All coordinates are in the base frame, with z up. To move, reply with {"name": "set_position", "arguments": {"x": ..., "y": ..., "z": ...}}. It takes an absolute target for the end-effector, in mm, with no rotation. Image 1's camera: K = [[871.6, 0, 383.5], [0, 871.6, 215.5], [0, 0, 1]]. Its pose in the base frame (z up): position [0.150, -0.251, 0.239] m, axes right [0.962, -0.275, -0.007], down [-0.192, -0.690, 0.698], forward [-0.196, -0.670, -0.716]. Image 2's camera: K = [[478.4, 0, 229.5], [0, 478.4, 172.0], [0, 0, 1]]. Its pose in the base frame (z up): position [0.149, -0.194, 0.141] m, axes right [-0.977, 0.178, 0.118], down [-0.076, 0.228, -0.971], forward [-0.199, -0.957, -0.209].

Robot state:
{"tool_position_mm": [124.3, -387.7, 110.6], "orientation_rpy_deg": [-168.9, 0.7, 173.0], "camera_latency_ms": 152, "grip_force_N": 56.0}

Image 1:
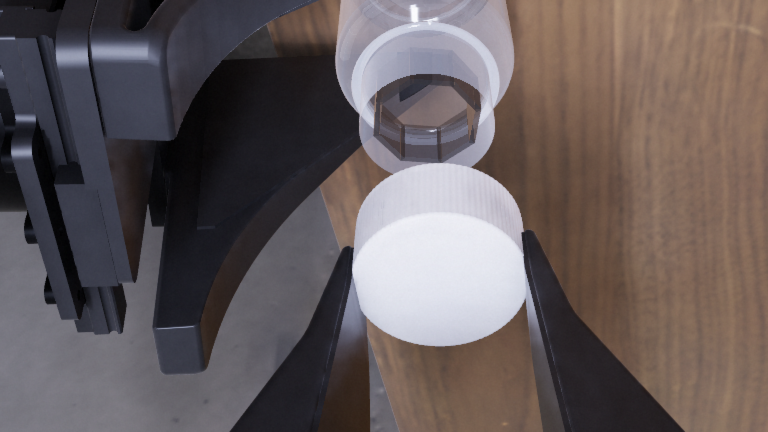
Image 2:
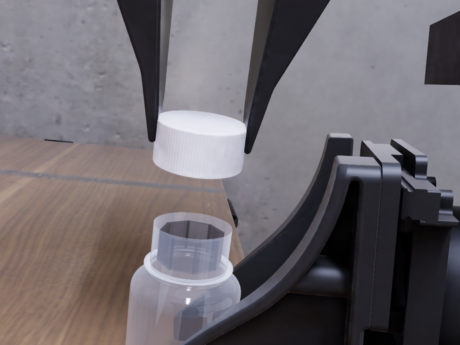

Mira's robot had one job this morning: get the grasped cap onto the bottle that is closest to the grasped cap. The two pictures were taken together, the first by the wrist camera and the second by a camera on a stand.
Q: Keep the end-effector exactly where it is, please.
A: {"name": "set_position", "arguments": {"x": 124.3, "y": -387.7, "z": 110.6}}

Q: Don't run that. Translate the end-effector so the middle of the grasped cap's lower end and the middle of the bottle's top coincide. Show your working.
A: Now at [124.3, -387.7, 110.6]
Move by [0.6, 10.4, -25.9]
x: 124.3 + 0.6 = 124.9
y: -387.7 + 10.4 = -377.3
z: 110.6 - 25.9 = 84.7
Answer: {"name": "set_position", "arguments": {"x": 124.9, "y": -377.3, "z": 84.7}}
